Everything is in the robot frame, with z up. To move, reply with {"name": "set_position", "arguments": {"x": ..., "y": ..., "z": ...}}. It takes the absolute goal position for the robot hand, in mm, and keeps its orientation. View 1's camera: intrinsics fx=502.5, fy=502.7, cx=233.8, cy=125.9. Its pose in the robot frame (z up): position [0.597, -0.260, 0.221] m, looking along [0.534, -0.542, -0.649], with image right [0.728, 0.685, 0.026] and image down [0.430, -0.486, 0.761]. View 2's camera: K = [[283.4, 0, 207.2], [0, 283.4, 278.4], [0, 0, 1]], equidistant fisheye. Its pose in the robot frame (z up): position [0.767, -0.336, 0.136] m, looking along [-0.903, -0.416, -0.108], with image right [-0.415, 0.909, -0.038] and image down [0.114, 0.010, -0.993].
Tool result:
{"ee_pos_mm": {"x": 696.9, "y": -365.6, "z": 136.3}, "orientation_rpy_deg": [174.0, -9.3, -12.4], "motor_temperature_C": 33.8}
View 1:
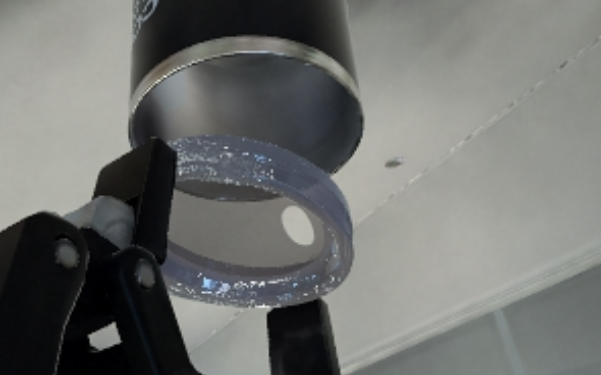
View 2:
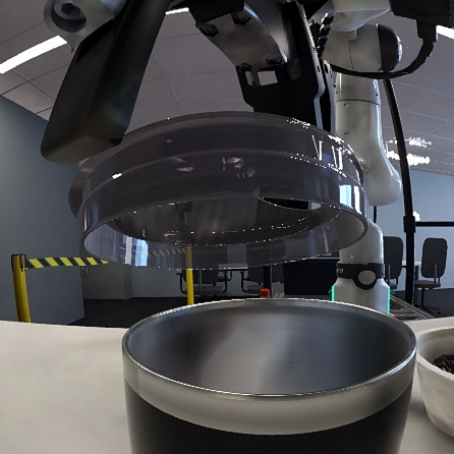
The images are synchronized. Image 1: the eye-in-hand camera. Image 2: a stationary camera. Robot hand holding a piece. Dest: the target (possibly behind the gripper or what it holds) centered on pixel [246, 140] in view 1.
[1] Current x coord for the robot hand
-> 696.9 mm

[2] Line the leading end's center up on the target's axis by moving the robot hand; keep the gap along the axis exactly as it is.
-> {"name": "set_position", "arguments": {"x": 692.6, "y": -354.7, "z": 136.3}}
